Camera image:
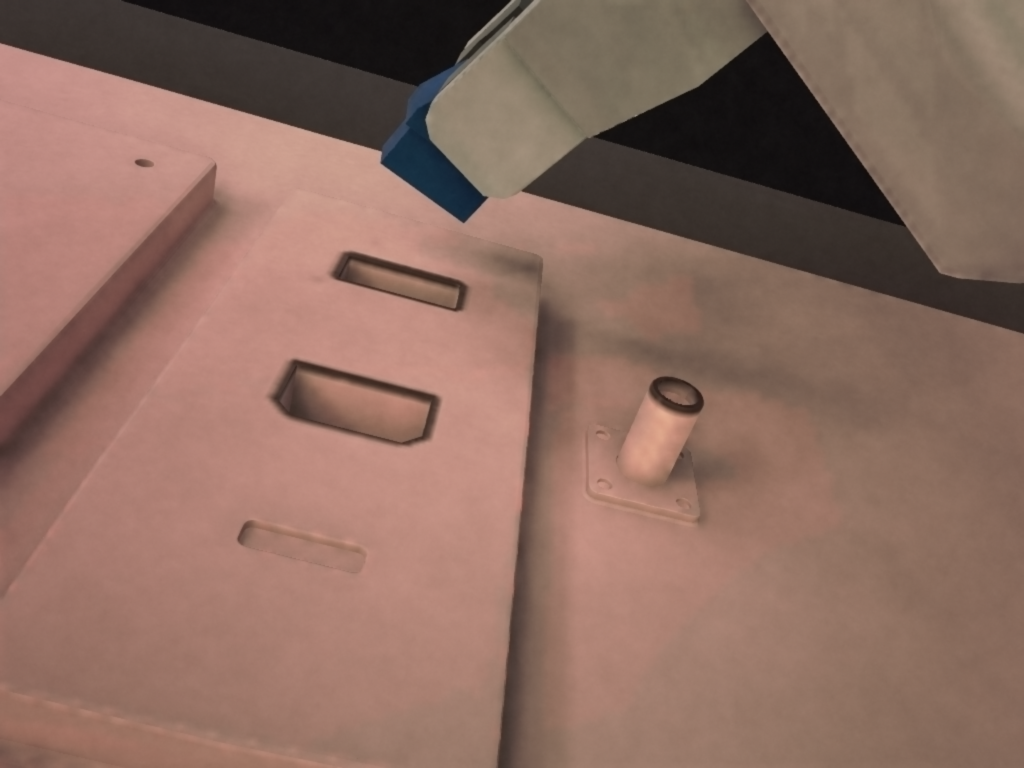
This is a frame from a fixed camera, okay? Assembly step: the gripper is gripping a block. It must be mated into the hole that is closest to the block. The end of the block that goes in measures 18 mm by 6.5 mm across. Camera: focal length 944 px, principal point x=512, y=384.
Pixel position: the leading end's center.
x=423, y=185
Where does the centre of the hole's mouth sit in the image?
x=401, y=281
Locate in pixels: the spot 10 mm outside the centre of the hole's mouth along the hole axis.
x=413, y=229
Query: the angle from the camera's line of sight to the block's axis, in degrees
67
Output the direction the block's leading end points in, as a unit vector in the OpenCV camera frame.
[-0.66, 0.59, 0.46]
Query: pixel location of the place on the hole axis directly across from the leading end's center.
x=419, y=202
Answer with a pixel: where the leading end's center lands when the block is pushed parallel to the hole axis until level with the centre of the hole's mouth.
x=406, y=261
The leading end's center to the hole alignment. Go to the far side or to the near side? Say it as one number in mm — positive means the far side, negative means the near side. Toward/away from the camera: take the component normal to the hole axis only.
-7.3
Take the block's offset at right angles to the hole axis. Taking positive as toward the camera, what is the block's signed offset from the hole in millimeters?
-7.3 mm
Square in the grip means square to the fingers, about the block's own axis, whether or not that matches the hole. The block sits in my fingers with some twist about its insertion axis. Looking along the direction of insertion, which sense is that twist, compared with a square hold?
Counterclockwise
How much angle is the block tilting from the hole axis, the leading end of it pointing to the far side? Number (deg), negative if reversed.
3
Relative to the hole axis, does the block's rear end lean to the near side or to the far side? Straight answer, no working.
Near side
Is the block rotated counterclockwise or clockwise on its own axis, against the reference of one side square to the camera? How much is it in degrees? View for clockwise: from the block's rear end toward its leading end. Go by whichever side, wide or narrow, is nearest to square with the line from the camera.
18 degrees counterclockwise
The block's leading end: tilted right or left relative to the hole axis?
Left
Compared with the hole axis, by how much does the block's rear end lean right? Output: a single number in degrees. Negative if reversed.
26
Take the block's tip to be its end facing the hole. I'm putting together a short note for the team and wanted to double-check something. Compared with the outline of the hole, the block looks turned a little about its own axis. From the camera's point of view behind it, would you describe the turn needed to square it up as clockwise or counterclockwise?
Clockwise
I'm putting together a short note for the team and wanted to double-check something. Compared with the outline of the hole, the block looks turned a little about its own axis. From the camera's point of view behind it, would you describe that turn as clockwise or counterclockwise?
Counterclockwise
